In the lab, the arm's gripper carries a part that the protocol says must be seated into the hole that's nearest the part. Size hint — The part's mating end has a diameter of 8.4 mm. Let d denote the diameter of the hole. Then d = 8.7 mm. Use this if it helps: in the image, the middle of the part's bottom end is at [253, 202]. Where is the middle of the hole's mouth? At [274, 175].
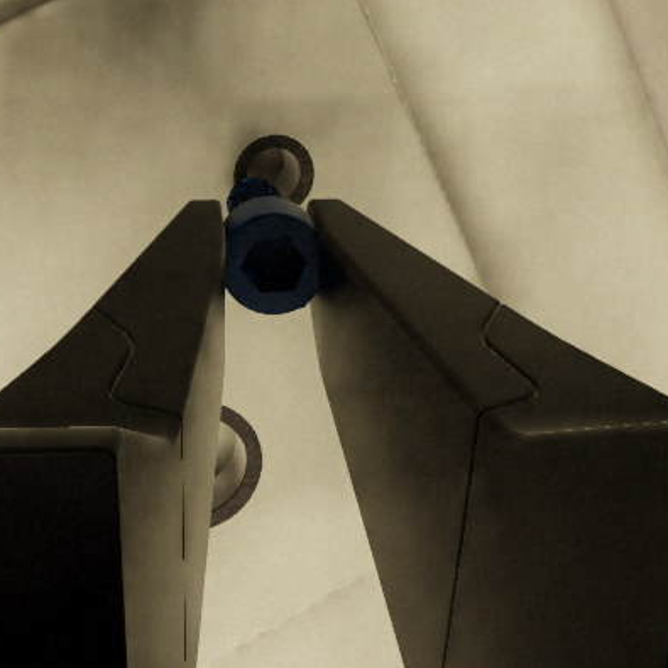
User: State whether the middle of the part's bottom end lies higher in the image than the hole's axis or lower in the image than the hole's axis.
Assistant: lower
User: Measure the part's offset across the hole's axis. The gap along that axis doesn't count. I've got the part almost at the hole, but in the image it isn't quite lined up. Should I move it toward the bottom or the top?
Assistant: top
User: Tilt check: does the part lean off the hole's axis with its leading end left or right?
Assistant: right
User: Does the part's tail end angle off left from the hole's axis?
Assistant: yes
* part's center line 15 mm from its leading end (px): [262, 230]
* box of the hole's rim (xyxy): [246, 148, 300, 202]
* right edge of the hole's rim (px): [301, 174]
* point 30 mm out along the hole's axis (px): [338, 229]
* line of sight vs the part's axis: 15°
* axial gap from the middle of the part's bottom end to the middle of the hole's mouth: 3.7 mm
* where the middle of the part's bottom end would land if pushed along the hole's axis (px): [248, 197]
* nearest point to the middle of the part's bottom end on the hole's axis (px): [280, 180]
